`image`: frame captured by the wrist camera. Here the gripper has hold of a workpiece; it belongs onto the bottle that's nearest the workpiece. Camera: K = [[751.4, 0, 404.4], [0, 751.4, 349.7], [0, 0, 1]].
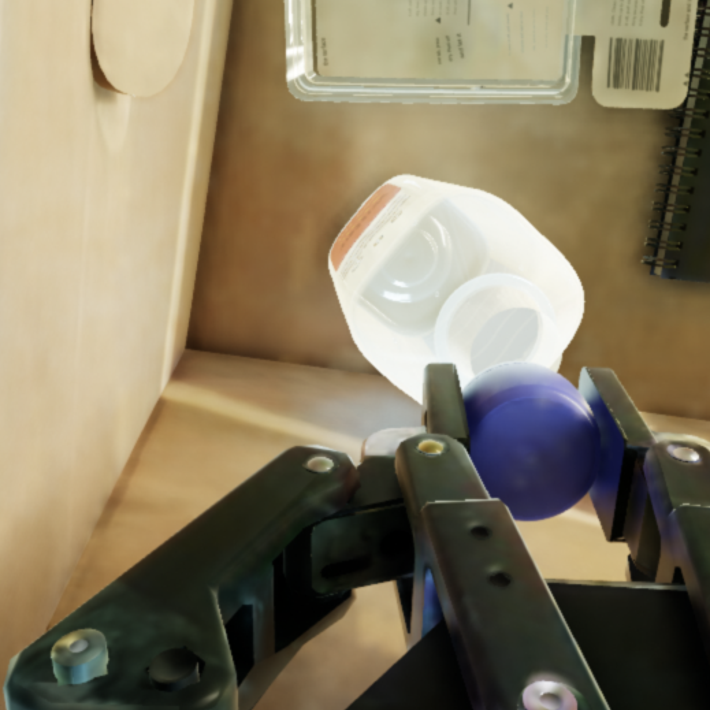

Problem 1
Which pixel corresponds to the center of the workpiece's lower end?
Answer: (515, 422)
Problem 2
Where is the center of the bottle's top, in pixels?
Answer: (517, 354)
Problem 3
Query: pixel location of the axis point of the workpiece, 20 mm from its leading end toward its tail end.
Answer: (529, 454)
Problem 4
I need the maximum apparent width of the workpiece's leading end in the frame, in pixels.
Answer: 130 px
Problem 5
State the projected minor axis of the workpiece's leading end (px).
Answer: 123 px
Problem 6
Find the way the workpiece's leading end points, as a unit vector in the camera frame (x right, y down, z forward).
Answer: [0.00, -0.22, 0.98]
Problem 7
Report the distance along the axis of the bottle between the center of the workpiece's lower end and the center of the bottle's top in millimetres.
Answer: 15 mm
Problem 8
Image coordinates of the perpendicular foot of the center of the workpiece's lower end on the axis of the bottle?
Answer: (536, 371)
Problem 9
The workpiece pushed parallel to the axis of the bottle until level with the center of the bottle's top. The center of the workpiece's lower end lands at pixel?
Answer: (497, 401)
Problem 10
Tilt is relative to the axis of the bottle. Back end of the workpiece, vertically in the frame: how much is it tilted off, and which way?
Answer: 3°, up
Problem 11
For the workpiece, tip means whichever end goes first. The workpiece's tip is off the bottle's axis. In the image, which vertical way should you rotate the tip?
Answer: Up
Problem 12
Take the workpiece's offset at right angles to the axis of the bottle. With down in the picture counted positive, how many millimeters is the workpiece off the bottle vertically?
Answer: 12 mm
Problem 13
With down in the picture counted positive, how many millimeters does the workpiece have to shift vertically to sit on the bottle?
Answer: -12 mm
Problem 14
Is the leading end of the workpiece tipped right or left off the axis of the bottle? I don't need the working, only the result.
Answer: right
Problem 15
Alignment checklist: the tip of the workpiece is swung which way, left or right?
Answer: right
